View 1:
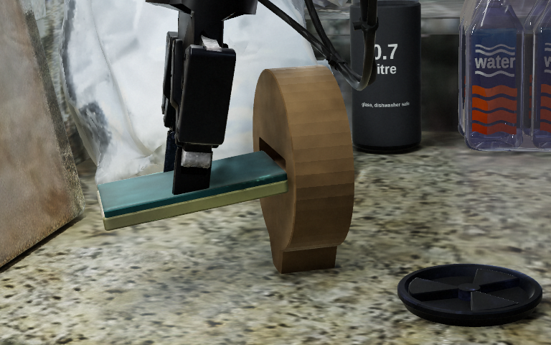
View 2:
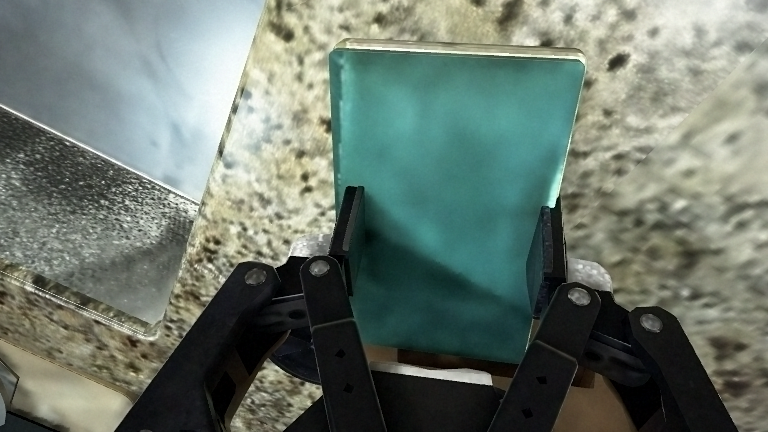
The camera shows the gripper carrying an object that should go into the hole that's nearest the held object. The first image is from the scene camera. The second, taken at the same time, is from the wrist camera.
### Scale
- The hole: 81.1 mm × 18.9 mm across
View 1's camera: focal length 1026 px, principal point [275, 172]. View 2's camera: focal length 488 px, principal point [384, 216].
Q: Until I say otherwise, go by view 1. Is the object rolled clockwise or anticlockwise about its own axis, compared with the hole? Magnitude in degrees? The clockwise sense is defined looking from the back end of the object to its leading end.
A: 0.4° anticlockwise

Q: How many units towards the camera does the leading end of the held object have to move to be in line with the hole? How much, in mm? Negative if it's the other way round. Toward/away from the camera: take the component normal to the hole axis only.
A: -24

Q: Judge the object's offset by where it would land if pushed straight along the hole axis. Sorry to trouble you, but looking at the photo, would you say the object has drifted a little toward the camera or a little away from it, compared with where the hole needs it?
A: toward

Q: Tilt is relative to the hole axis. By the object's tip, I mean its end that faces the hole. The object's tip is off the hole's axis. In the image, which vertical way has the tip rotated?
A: Up

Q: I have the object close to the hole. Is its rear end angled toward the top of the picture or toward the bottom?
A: Bottom

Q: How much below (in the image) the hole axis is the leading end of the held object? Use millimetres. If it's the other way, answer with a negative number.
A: 7

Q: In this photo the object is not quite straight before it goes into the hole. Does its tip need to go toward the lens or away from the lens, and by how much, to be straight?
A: Away from the lens, 1.9°

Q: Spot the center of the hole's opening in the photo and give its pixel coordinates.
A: [272, 160]

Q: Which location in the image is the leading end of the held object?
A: [276, 169]

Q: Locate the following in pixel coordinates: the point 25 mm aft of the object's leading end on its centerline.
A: [240, 177]

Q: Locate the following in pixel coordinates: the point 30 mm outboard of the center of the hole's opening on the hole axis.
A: [229, 164]

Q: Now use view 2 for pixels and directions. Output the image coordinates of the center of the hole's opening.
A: [491, 355]

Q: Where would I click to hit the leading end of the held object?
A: [432, 342]

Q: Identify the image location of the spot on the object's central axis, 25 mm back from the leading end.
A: [435, 295]

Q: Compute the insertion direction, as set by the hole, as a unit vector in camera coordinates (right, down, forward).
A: [0.02, 0.80, 0.60]

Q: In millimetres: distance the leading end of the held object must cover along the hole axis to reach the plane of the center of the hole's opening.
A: 3 mm

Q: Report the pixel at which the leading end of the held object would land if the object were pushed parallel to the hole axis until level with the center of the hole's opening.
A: [431, 346]

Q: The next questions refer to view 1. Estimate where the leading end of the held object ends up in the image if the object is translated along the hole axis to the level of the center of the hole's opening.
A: [280, 169]
